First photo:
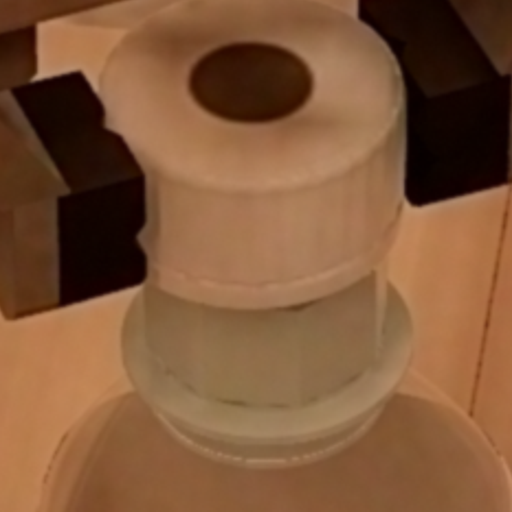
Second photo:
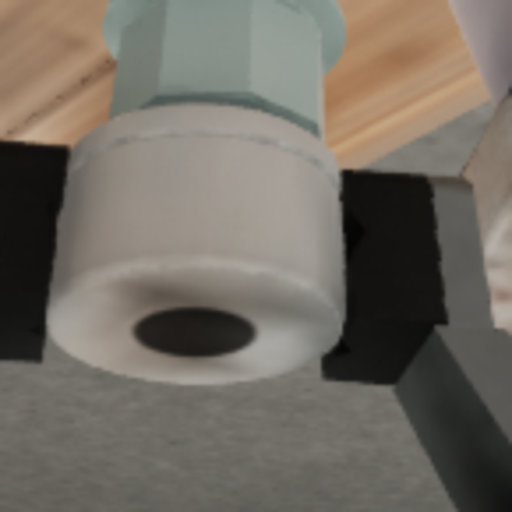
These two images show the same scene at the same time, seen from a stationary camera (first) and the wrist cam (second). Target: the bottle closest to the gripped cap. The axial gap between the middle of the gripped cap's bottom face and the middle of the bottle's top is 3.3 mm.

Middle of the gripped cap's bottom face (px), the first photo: [251, 209]
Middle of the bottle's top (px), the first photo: [264, 227]
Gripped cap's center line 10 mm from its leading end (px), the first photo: [251, 137]
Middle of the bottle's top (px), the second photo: [218, 149]
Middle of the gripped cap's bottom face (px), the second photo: [202, 174]
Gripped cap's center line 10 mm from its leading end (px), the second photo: [198, 261]
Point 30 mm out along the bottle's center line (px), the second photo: [200, 434]
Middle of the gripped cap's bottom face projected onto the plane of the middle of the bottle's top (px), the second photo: [204, 148]
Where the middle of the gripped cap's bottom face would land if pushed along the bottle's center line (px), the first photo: [251, 232]
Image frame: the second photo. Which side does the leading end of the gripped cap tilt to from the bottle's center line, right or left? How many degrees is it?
1 deg left
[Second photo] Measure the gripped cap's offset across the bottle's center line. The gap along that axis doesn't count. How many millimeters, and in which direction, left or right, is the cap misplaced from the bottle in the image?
1.5 mm, left
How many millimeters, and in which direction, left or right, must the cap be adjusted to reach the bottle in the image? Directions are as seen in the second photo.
1.5 mm, right
